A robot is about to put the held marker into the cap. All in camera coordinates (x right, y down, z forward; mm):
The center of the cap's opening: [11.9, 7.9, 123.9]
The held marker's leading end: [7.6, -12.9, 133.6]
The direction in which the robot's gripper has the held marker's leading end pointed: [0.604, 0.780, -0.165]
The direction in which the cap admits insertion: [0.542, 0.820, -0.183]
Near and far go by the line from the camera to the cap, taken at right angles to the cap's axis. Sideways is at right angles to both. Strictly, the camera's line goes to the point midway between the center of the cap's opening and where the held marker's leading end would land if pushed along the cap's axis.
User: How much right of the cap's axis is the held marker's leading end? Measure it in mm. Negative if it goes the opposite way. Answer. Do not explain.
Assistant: 7

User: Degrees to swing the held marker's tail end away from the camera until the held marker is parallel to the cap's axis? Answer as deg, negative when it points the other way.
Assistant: 1

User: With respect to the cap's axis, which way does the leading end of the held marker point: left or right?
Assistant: right

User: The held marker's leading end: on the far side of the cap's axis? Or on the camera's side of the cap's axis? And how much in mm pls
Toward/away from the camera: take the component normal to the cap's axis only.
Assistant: far side, 7 mm
